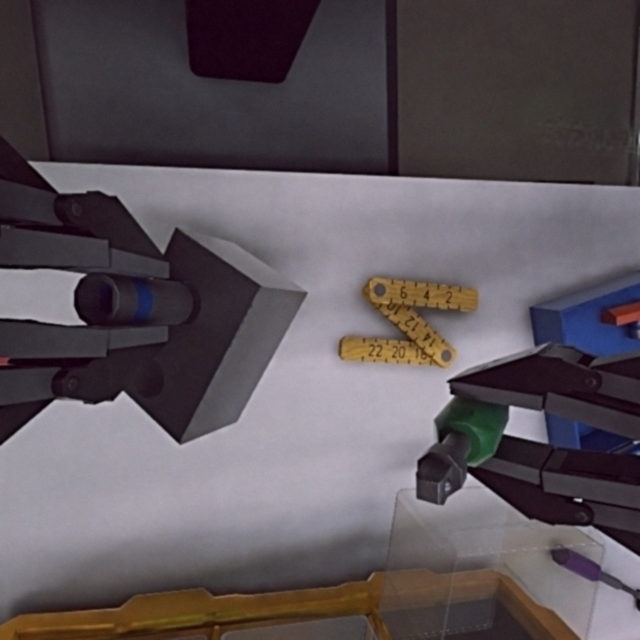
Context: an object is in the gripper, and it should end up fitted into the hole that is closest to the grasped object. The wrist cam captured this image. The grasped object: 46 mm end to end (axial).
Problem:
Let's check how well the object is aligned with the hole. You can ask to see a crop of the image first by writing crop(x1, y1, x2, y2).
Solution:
crop(10, 170, 250, 410)
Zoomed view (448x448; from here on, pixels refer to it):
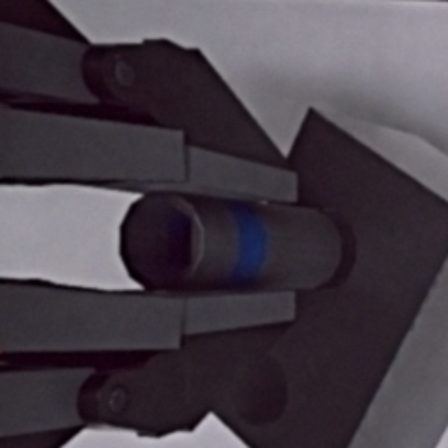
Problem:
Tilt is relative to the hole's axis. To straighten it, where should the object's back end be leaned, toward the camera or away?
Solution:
It should be leaned away from the camera.
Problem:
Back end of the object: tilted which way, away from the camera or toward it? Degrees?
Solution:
Toward the camera, 9°
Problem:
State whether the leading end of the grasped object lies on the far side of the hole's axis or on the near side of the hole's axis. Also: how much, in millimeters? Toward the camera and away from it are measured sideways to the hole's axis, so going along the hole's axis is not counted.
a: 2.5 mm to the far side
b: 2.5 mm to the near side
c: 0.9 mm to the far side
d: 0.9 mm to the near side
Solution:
a
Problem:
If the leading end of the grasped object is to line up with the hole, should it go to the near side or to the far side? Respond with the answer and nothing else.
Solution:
near side
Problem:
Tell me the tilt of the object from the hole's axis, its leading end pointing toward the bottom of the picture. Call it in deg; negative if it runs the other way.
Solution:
0
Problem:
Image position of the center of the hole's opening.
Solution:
(324, 249)
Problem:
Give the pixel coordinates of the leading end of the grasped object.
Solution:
(307, 248)
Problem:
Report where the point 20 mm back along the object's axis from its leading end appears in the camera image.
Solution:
(252, 245)
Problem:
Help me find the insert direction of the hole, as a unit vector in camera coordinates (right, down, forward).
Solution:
[0.40, -0.01, 0.92]
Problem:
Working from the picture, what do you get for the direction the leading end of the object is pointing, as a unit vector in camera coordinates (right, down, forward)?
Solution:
[0.25, -0.01, 0.97]
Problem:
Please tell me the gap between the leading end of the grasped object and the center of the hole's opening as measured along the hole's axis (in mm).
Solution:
3.2
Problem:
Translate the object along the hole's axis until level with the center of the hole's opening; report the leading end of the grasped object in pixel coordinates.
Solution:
(316, 248)
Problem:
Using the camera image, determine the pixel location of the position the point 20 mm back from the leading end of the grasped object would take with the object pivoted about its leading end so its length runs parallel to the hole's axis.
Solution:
(241, 246)
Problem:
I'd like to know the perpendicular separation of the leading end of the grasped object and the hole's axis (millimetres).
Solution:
2.5
